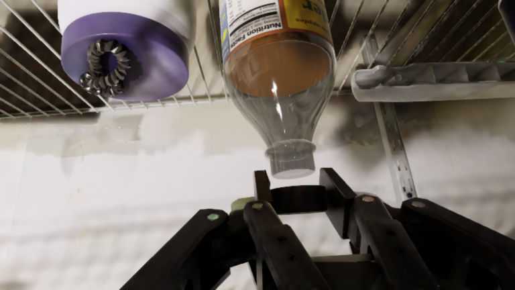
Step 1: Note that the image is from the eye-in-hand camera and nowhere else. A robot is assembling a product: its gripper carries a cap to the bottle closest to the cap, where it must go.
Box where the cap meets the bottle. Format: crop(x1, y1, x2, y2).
crop(240, 140, 340, 240)
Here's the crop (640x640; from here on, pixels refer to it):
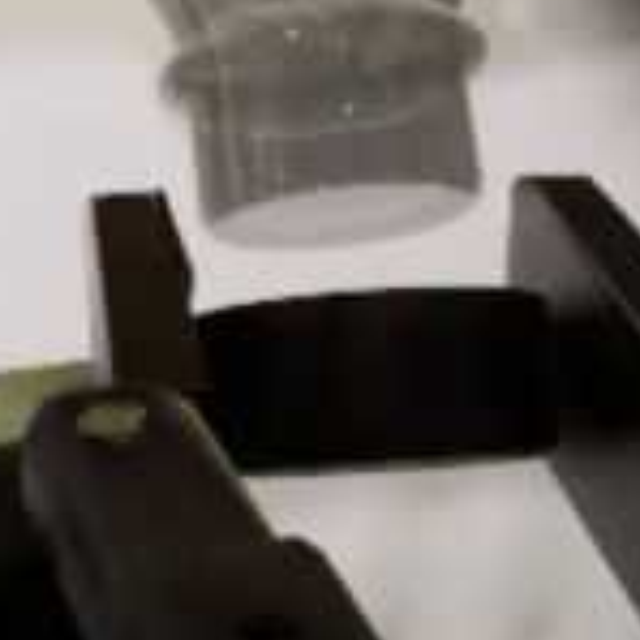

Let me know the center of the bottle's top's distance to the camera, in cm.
16.8 cm

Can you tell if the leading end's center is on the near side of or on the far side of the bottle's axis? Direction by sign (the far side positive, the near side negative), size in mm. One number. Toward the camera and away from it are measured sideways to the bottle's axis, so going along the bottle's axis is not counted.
-3.4

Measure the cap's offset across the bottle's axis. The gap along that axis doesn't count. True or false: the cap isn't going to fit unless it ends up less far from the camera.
False

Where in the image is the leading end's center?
[362, 310]

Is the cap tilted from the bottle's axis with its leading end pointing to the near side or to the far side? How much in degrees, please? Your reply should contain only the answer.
4° to the near side

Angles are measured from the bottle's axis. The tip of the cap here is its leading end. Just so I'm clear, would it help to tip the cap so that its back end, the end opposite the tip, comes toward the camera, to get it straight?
Yes

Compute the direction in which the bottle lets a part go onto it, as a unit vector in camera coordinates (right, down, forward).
[-0.08, -0.94, 0.33]

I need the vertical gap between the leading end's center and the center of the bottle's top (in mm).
8.6

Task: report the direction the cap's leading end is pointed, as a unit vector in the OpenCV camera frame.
[-0.06, -0.96, 0.26]

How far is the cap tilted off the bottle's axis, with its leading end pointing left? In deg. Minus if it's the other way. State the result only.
-2

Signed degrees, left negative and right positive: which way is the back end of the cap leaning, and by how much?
-2°

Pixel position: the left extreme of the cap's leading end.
[182, 323]

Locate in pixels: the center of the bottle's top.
[340, 221]

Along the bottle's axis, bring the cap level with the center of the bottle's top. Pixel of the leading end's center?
[350, 210]
